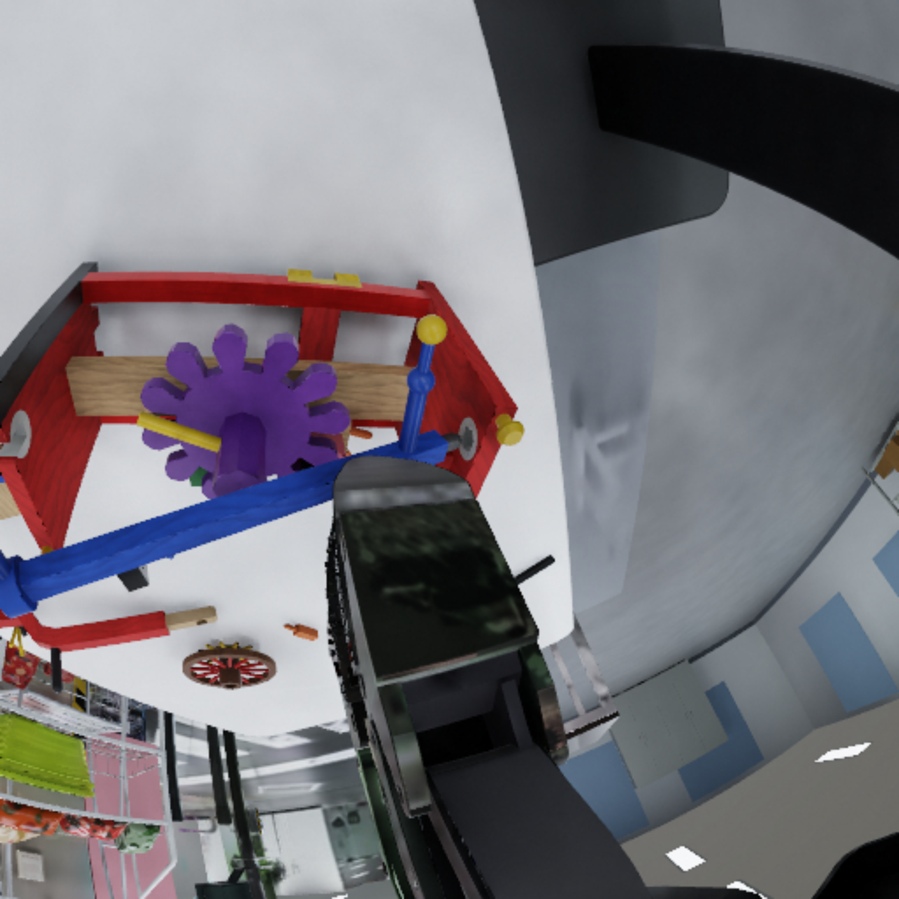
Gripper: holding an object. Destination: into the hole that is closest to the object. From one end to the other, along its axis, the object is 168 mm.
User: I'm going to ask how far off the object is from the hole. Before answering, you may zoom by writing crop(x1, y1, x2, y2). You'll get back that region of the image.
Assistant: crop(320, 300, 500, 480)
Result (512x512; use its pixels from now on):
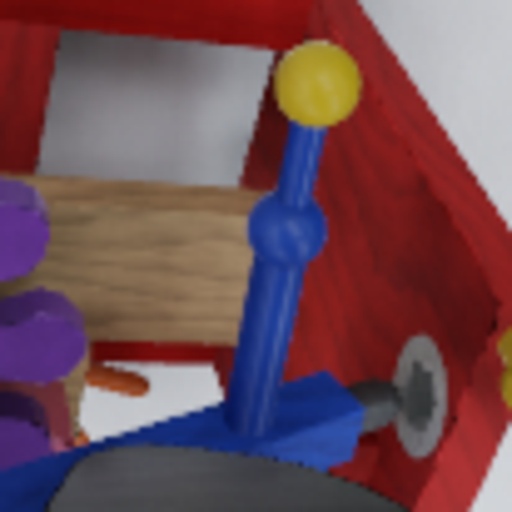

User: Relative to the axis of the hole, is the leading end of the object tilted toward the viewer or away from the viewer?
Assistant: away

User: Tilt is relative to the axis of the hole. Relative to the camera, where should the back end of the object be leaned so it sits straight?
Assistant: Away from the camera

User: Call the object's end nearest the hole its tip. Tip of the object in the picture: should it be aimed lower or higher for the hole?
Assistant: lower
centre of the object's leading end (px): [393, 396]
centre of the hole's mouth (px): [420, 396]
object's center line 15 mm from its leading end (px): [292, 430]
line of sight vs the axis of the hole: 64°
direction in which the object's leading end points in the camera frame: [0.78, -0.26, 0.57]
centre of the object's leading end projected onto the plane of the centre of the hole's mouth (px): [421, 397]
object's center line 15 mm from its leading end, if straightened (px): [276, 395]
